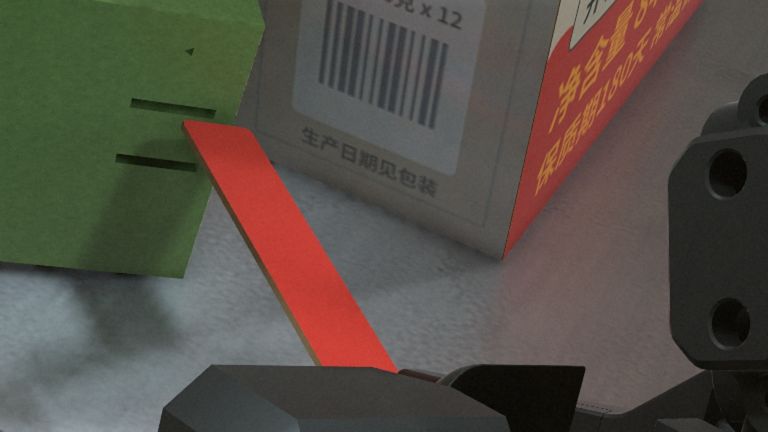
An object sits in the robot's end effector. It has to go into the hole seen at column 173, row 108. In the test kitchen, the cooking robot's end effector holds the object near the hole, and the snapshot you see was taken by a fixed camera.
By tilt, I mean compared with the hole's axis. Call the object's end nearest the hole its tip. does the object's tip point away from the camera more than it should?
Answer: no

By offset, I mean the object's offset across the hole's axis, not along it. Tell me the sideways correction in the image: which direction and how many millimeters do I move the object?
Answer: Left, 8 mm

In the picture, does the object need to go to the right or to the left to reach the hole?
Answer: It needs to go to the left.

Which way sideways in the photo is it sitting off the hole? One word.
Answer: right

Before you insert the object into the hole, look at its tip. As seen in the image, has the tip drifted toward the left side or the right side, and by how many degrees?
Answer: The left side, 13 degrees

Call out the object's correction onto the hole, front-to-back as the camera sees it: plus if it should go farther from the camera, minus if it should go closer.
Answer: -1 mm

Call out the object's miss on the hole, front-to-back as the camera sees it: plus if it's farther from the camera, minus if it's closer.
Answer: +1 mm

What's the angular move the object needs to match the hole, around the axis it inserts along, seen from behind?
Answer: 11 degrees counterclockwise

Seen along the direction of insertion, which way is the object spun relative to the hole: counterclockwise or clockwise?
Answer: It's spun clockwise.

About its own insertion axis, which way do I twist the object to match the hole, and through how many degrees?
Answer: Counterclockwise, through 11 degrees.
